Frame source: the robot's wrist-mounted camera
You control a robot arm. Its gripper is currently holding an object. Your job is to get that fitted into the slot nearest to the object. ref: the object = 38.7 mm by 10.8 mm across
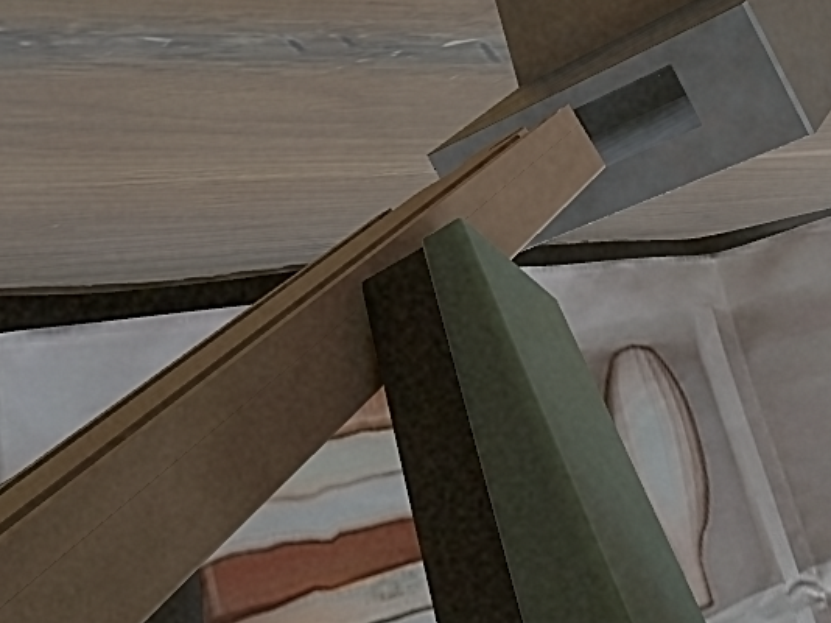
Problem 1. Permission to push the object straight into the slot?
Not yet. Tilt the object's back end 3.7° left and 4.8° down in the image, pivoting on its leading end. Twist it 4.0° clockwise, as seen from its back end. Move the object 4.3 mm right and 1.9 mm down in the image. Then push it straight in.
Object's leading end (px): [522, 162]
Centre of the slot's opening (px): [590, 138]
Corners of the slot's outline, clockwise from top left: [488, 149], [670, 63], [702, 125], [518, 204]
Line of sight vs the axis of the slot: 28.9°
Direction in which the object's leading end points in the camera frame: [0.41, -0.32, 0.86]
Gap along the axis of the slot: 20.0 mm
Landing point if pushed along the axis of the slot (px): [567, 123]
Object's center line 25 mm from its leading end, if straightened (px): [455, 219]
